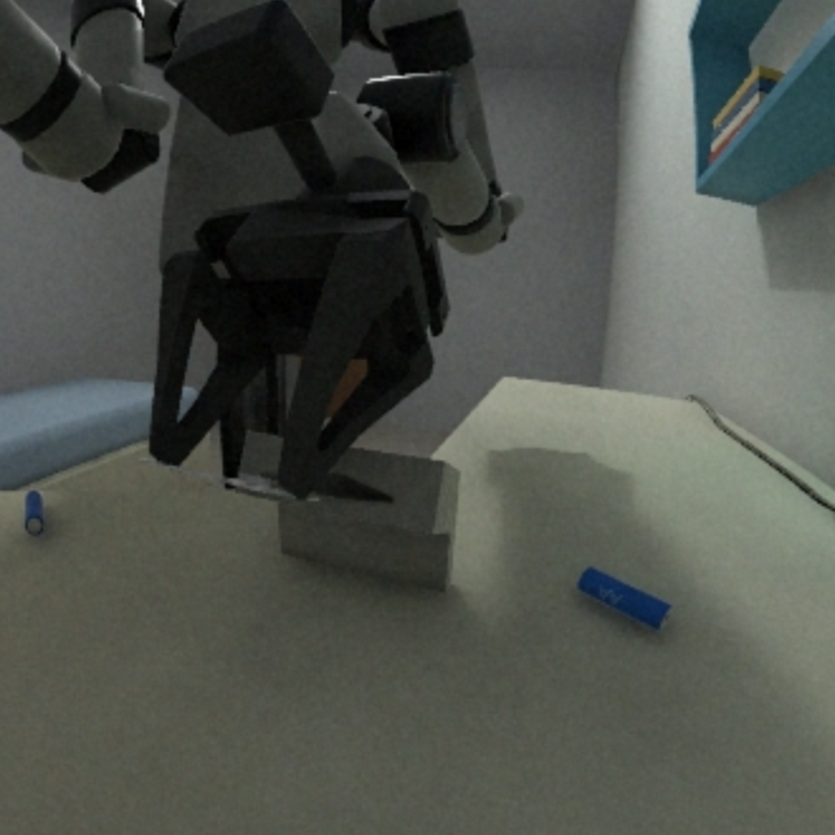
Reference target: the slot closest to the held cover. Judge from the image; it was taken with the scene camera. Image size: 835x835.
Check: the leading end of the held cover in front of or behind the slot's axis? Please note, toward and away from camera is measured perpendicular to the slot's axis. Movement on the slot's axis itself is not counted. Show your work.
Leading end at (258, 483), slot at (322, 482)
Gap along the axis ≈ 29.2 mm
Pushed straight in, it lands at (296, 490)
Its miss has a component of 24.0 px away from the viewer
Scale that way ≈ 2.07 px/mm
Offset = 24.0 / 2.07 = 11.6 mm
Answer: Behind
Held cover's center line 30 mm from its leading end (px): (207, 473)
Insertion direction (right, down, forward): [0.18, 0.18, 0.97]
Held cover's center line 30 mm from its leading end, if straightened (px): (207, 474)
